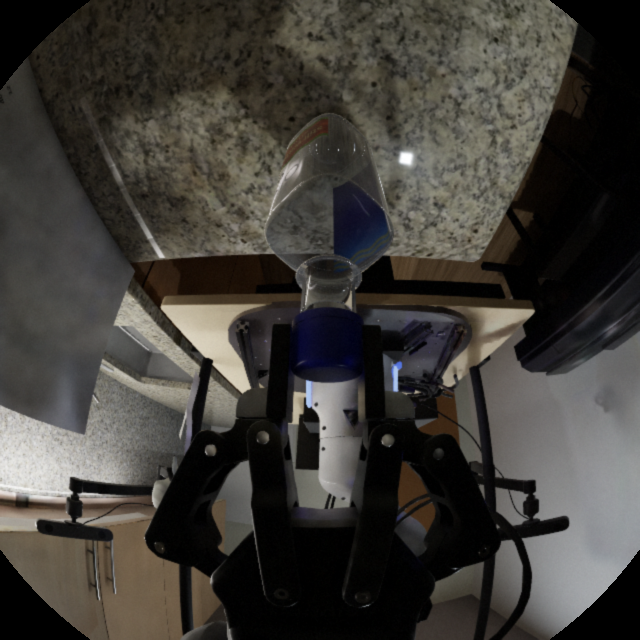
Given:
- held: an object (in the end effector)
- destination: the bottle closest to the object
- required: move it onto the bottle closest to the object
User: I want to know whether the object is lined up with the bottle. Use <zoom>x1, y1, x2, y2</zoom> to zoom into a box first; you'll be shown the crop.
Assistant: <zoom>240, 260, 370, 390</zoom>
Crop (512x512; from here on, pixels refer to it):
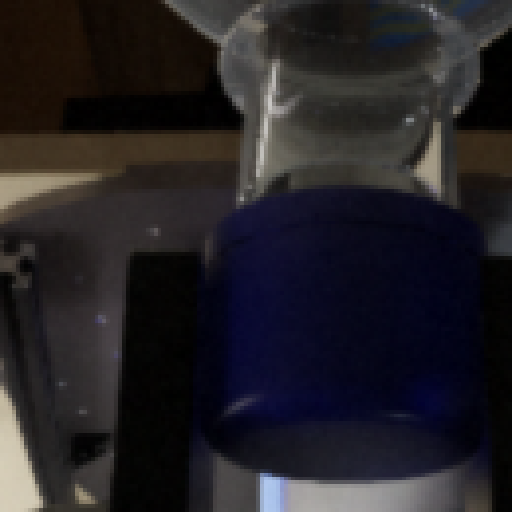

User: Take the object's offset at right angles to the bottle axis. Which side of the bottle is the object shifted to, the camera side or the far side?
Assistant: The camera side, 3.4 mm.

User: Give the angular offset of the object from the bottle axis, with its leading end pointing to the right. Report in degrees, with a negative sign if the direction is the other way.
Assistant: -1

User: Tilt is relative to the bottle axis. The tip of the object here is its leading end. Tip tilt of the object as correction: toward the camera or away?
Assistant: As correction, the tip should be tilted 3° away from the camera.

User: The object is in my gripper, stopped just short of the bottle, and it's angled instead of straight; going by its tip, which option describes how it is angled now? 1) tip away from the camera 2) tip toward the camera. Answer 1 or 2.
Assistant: 2
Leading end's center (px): (347, 254)
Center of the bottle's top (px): (347, 216)
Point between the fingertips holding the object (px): (346, 288)
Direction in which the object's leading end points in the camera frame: [0.02, -0.89, 0.46]
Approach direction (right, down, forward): [0.03, -0.87, 0.50]
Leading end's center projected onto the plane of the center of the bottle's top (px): (347, 201)
